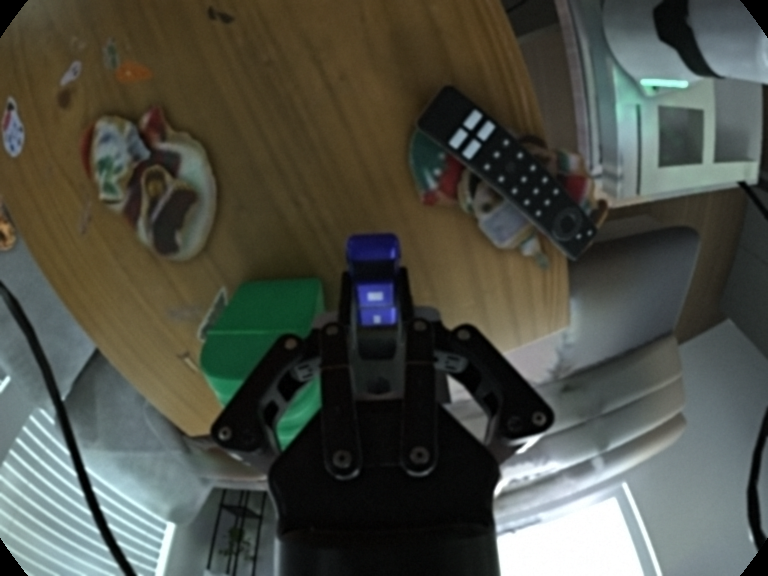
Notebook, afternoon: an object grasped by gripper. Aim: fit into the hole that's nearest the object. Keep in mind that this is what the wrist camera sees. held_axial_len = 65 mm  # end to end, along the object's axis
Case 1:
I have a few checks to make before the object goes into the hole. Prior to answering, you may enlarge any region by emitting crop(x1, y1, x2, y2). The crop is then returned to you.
crop(210, 180, 440, 410)
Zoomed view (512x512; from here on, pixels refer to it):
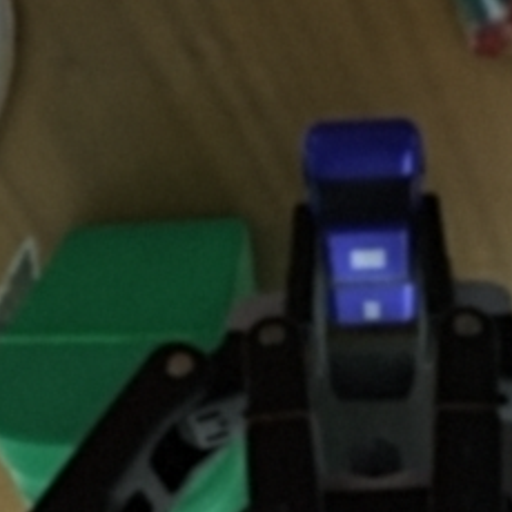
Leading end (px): (372, 315)
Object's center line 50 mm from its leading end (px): (364, 177)
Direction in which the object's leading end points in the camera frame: [0.02, 0.70, 0.71]
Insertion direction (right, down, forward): [0.00, 0.70, 0.71]
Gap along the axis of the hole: 34.8 mm
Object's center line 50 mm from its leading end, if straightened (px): (369, 177)
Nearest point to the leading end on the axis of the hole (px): (369, 307)
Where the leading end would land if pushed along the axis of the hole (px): (374, 383)
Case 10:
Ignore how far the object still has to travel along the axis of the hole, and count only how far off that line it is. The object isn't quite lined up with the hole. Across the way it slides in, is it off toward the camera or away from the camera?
toward
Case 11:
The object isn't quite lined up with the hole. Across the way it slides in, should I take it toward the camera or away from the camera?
away
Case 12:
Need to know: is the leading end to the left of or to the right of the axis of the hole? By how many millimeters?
Right, 0.9 mm
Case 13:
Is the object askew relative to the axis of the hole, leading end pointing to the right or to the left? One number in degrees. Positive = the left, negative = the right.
-1
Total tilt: 1 degree
